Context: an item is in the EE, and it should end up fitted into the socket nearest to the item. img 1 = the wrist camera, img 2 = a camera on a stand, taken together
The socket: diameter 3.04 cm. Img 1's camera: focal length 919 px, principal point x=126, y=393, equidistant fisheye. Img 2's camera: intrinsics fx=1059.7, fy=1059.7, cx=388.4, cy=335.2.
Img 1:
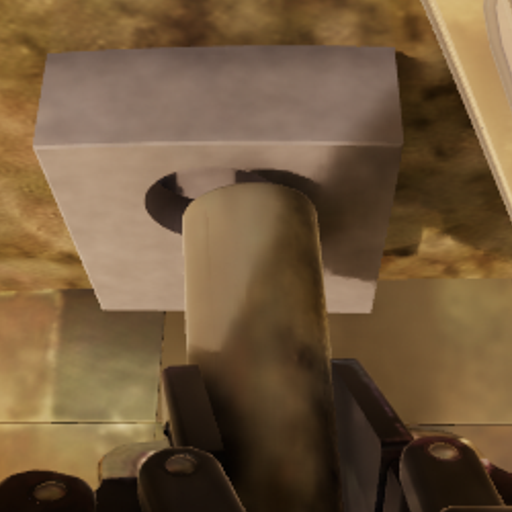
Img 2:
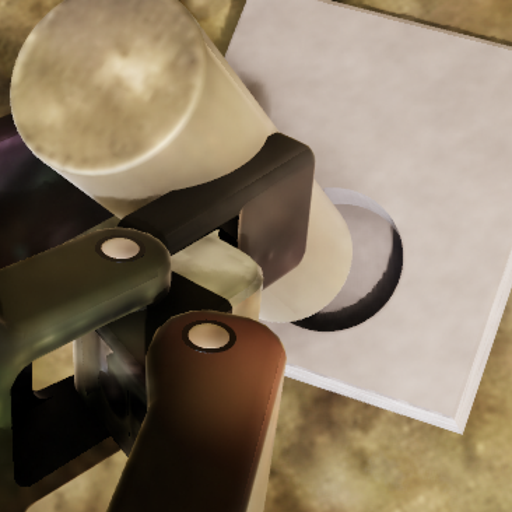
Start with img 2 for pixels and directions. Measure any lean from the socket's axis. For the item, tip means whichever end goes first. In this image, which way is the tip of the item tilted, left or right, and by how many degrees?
Right, 5 degrees
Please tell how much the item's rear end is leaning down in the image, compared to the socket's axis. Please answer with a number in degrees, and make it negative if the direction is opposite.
-2
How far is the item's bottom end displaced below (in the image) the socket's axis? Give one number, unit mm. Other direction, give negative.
1
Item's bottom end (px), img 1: x=249, y=216
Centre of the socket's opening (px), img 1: x=216, y=206
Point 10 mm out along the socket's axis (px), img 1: x=214, y=247
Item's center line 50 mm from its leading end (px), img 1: x=264, y=451
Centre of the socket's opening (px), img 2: x=328, y=258
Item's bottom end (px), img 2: x=286, y=256
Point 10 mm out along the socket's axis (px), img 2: x=318, y=244
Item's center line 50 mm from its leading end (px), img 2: x=187, y=158
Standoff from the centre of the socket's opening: 4 mm
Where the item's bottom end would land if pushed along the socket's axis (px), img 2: x=291, y=262
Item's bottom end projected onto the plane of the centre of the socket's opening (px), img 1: x=249, y=198
